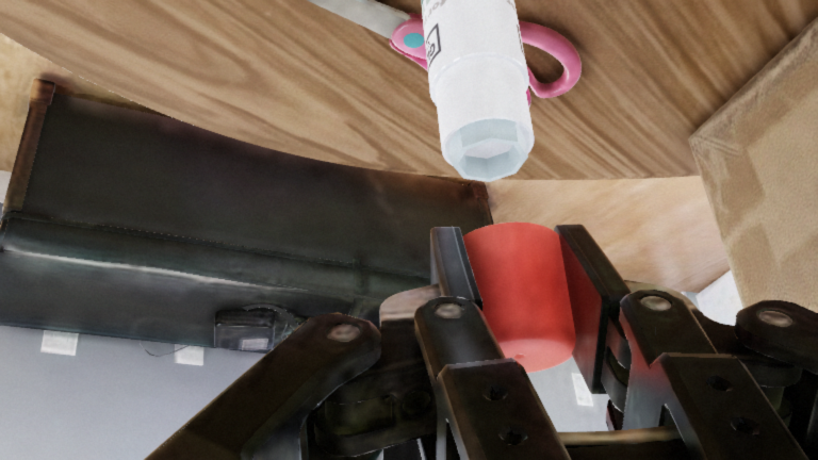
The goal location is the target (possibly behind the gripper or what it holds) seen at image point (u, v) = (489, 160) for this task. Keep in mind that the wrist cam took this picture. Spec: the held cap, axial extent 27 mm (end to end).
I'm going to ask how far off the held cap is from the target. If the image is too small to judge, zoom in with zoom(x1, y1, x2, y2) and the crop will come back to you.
zoom(320, 110, 640, 430)
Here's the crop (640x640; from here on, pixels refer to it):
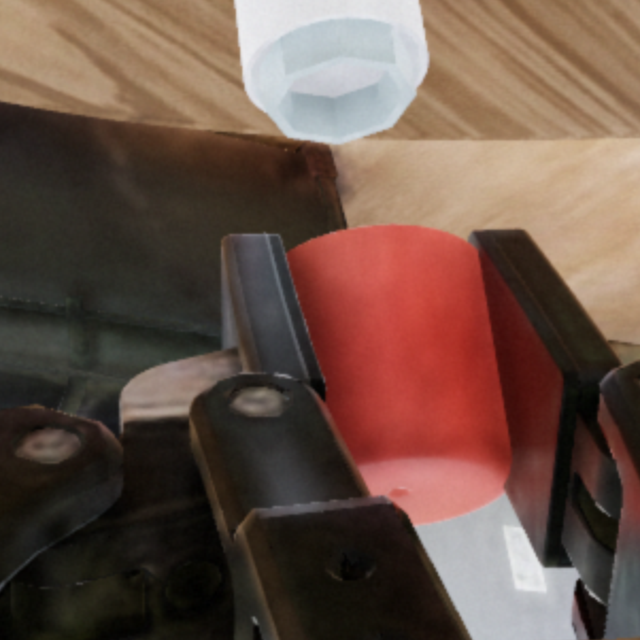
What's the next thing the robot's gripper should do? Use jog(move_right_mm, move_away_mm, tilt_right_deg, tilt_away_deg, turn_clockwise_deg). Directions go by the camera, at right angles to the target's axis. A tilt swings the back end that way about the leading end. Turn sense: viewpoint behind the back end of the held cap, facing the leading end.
jog(-0.6, -2.0, 1, 0, 0)
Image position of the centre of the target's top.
(339, 102)
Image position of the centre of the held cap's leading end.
(370, 280)
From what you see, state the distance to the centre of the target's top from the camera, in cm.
18.4 cm
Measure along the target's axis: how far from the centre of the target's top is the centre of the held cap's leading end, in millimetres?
24.4 mm
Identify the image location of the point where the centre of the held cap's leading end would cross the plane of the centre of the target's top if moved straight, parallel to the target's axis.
(346, 110)
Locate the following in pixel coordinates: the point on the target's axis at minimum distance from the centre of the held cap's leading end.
(364, 273)
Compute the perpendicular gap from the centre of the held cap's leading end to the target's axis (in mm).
2.1 mm
